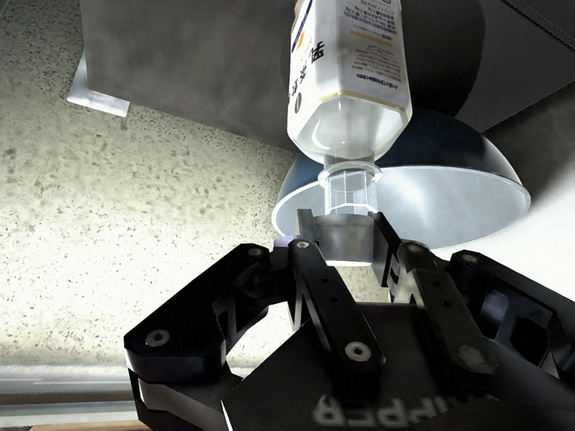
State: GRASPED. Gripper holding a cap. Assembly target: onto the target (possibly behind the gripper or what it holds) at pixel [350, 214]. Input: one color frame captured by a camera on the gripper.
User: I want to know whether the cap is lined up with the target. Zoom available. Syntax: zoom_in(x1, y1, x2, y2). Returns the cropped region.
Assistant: zoom_in(270, 160, 400, 290)
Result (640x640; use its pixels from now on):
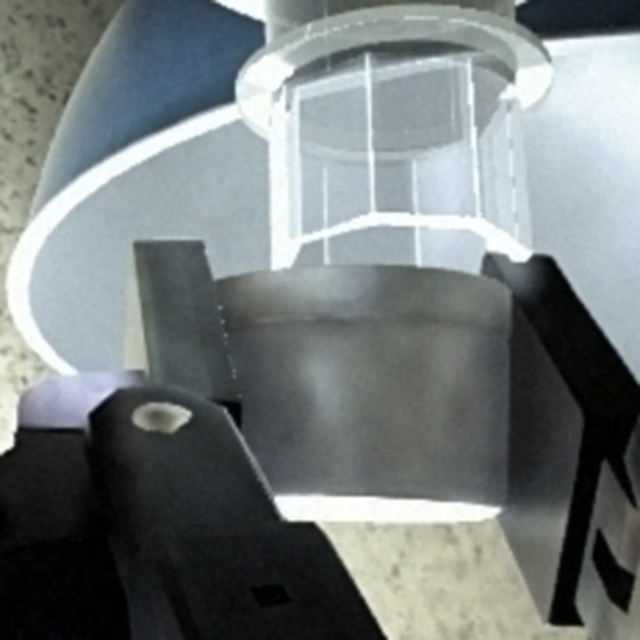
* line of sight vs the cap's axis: 79.1°
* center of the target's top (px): (397, 266)
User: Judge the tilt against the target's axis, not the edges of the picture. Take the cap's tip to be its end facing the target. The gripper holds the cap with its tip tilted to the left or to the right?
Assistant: The tip is tilted to the right.
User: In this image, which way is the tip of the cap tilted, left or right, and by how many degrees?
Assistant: Right, 1.5 degrees
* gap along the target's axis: 4.0 mm
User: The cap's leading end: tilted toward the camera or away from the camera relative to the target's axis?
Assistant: toward
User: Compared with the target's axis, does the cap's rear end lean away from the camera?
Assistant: yes
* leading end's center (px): (349, 294)
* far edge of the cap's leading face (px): (353, 322)
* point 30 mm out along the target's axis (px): (409, 556)
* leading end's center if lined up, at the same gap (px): (399, 303)
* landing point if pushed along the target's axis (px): (348, 257)
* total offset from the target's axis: 5.7 mm
